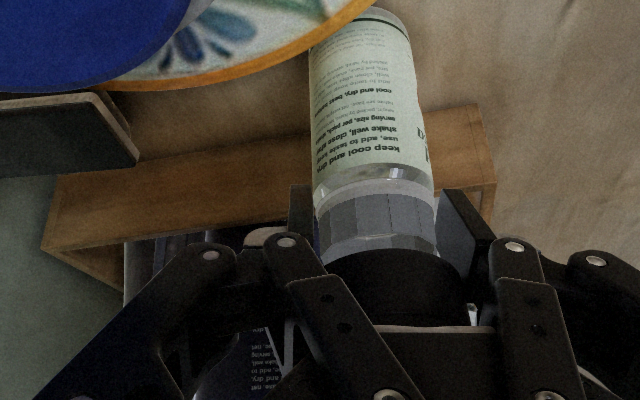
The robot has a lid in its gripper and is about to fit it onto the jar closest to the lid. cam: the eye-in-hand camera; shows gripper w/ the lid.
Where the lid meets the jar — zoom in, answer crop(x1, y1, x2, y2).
crop(220, 120, 480, 380)
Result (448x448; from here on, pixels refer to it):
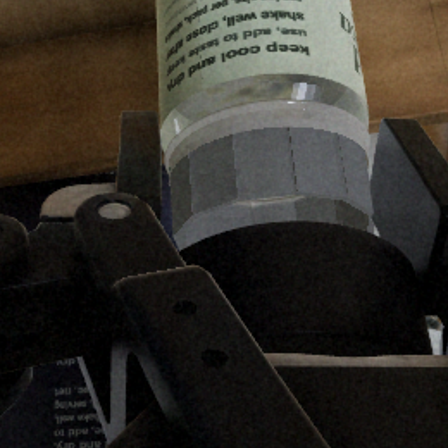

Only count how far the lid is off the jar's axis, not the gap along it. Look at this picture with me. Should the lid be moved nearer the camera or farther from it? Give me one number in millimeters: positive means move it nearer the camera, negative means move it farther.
-20.3 mm

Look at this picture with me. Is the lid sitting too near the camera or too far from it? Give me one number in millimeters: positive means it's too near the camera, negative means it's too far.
+20.3 mm

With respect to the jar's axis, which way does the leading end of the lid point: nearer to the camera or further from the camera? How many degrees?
Further, 12°

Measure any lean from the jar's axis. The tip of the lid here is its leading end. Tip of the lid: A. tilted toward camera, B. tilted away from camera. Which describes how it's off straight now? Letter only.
B
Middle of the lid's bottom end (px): (278, 298)
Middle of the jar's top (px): (275, 235)
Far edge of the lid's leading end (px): (285, 358)
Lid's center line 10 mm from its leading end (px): (284, 349)
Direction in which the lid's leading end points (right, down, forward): [-0.02, -0.76, 0.65]
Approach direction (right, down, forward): [-0.05, -0.88, 0.48]
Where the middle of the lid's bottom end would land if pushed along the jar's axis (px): (267, 196)
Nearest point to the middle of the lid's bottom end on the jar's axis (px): (285, 329)
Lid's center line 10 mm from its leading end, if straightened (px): (284, 353)
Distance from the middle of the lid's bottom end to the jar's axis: 20.4 mm
